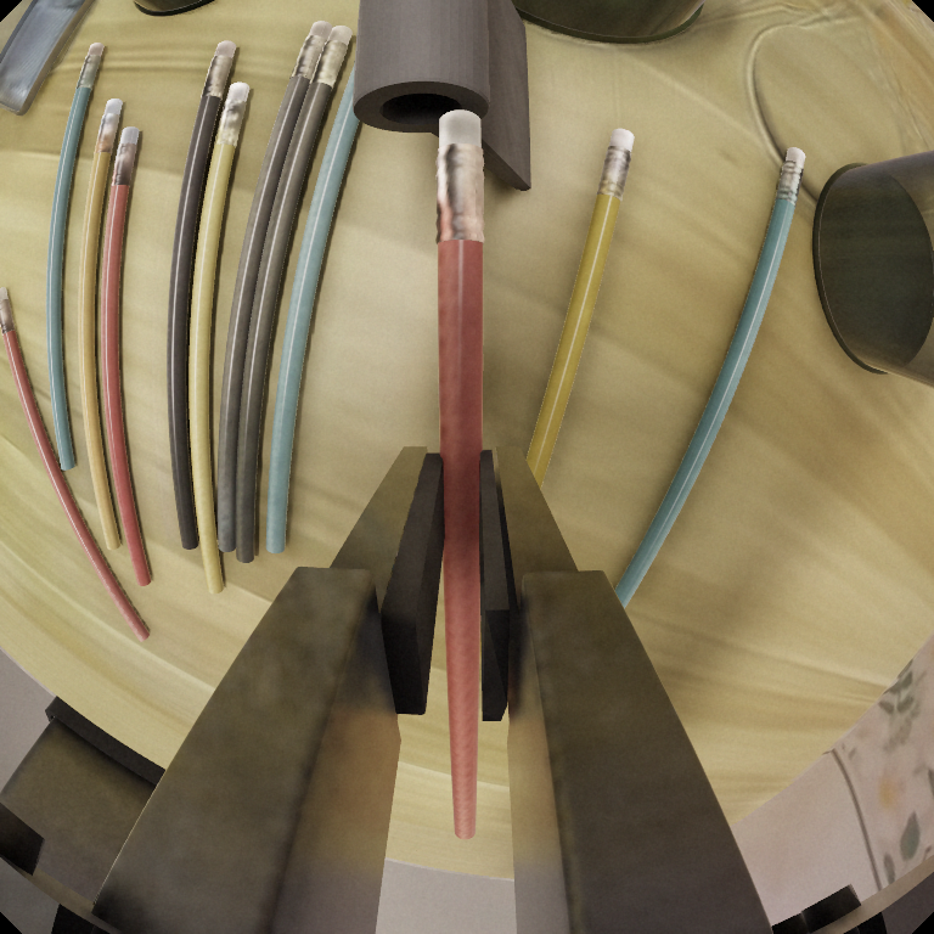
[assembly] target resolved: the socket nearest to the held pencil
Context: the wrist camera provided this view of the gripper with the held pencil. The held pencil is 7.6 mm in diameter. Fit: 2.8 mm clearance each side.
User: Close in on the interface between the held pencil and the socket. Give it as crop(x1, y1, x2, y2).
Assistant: crop(340, 50, 600, 310)
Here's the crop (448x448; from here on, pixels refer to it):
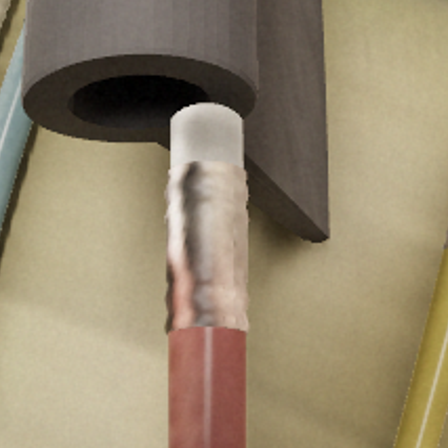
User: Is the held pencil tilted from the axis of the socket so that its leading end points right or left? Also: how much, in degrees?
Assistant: right, 0.4°
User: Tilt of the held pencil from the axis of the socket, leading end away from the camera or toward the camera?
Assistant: away
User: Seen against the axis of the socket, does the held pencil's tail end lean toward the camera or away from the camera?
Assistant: toward
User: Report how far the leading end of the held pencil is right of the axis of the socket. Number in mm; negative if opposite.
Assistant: 6.3
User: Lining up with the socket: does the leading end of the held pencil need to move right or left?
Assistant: left
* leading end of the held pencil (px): (206, 114)
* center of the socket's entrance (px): (139, 103)
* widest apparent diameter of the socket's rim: 142 px
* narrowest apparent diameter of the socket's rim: 54 px
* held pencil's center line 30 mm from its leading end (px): (207, 409)
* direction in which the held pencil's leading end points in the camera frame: [0.00, -0.95, -0.30]
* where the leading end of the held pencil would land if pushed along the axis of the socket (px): (206, 104)
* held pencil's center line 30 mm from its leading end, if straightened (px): (208, 410)
